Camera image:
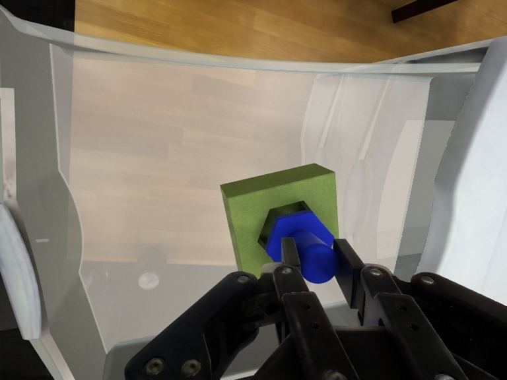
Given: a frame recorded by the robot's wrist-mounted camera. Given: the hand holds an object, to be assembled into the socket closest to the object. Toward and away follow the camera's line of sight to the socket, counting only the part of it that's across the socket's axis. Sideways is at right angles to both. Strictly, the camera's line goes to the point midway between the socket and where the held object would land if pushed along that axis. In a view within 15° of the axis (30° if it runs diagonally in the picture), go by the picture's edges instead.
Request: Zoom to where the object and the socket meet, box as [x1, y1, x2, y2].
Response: [220, 160, 400, 340]
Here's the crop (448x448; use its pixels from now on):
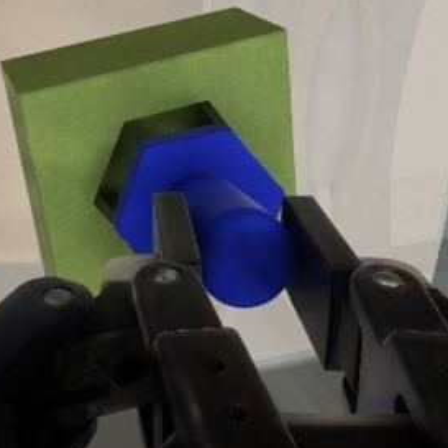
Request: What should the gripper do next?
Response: Swing the object's rear end 19° farther from the camera, pivoting on its leading end. Move the object 4 mm closer to the camera. Then push it straight in.
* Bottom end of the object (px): (191, 201)
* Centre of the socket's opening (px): (175, 180)
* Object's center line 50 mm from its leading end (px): (240, 252)
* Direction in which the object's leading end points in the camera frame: [-0.06, -0.05, 1.00]
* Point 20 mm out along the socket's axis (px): (202, 211)
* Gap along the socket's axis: 9 mm
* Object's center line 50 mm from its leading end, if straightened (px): (277, 301)
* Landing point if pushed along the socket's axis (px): (180, 188)
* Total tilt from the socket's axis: 19°
